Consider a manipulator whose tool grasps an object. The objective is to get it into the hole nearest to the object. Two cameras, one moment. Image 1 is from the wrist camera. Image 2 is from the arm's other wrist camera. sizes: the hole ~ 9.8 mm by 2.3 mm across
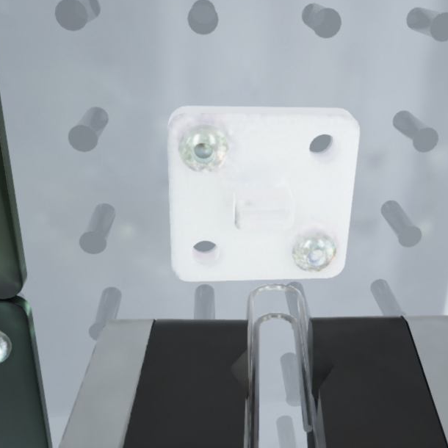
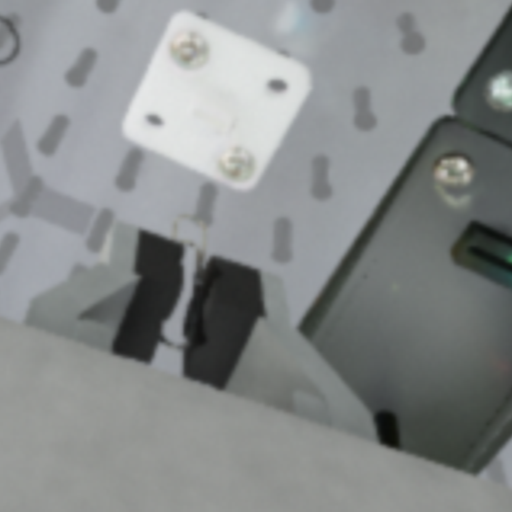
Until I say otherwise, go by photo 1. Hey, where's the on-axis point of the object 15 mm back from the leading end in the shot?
[277, 347]
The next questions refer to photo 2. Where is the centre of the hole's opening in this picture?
[211, 119]
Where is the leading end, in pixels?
[192, 215]
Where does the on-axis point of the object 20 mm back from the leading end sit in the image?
[183, 286]
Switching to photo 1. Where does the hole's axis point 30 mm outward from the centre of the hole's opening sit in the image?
[284, 304]
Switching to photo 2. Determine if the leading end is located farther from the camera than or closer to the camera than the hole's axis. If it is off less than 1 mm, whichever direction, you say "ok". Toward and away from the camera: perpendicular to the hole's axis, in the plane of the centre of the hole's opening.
farther
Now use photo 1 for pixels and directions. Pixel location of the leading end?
[274, 284]
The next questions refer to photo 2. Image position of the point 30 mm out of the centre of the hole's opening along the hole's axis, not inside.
[195, 184]
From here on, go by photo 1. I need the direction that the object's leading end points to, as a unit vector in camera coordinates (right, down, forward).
[-0.02, -0.27, 0.96]
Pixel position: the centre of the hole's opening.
[264, 214]
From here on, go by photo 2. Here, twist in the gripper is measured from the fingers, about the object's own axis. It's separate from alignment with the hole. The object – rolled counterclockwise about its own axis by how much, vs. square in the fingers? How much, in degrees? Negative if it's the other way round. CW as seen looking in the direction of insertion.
0
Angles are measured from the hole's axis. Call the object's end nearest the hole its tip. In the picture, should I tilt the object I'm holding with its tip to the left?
No
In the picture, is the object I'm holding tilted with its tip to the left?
Yes
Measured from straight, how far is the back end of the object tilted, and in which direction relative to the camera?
7°, away from the camera
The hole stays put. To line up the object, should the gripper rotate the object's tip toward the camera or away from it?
Rotate the tip 7° away from the camera.
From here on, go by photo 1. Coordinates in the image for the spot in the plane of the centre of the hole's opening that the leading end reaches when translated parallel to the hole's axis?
[255, 189]
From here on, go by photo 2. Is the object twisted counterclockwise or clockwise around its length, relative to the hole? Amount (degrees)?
2° counterclockwise
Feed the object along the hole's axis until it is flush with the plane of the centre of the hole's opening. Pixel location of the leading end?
[209, 140]
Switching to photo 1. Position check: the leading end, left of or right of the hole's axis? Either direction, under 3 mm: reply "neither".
neither
